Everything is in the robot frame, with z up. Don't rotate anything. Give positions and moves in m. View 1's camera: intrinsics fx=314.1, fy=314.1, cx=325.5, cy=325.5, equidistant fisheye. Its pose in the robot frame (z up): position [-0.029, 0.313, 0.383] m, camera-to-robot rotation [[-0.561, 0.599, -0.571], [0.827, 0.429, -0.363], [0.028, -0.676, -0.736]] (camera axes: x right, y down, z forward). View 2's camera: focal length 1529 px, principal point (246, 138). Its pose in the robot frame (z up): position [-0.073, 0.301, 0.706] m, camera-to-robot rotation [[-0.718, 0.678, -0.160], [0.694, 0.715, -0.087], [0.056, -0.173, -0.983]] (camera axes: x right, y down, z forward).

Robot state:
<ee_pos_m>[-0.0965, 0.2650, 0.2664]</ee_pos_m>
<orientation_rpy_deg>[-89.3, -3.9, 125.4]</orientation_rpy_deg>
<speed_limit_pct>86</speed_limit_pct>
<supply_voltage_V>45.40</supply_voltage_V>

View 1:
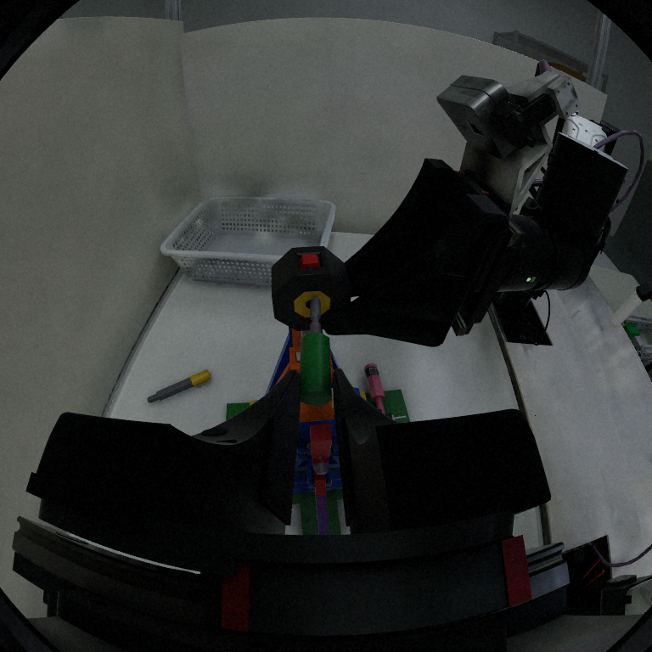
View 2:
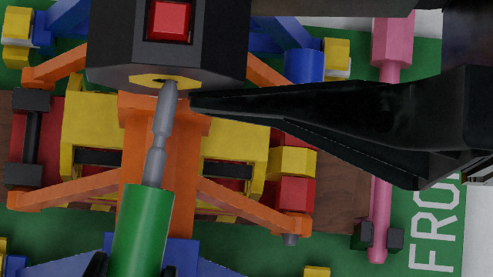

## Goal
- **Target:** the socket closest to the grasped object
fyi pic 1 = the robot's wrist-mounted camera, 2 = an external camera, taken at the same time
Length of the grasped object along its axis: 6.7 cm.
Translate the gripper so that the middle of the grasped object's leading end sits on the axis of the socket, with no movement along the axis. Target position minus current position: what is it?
[0.0011, -0.0015, -0.0070]
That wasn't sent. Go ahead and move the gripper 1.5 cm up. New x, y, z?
[-0.0965, 0.2650, 0.2814]
